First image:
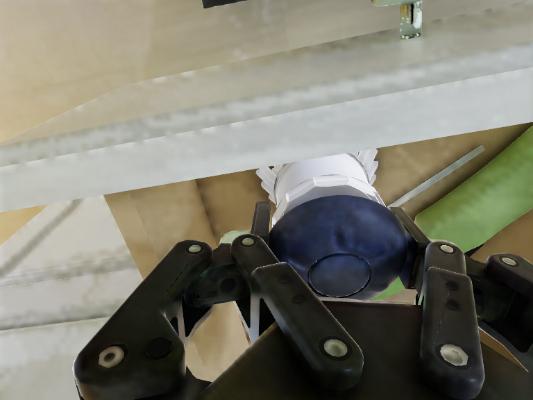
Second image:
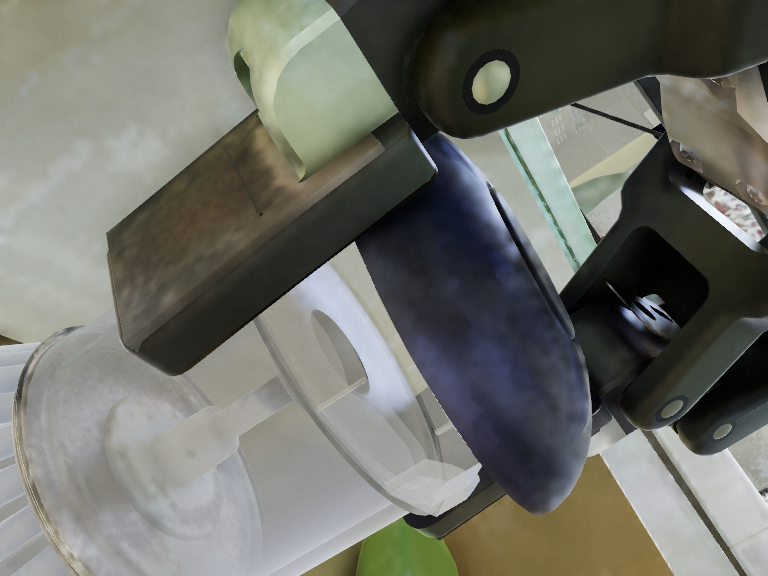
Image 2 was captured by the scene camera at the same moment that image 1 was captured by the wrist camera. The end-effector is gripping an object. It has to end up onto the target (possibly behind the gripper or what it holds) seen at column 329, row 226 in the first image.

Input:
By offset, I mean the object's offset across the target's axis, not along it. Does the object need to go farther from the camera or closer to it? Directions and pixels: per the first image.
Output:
Closer to the camera, by 3 mm.
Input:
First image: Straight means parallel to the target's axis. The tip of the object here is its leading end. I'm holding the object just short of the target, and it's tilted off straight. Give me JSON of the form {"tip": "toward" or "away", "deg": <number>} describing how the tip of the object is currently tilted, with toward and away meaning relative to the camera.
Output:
{"tip": "toward", "deg": 6.4}
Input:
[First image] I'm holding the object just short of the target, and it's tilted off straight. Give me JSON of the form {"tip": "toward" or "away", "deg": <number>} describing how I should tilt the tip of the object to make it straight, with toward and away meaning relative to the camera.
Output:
{"tip": "away", "deg": 6.4}
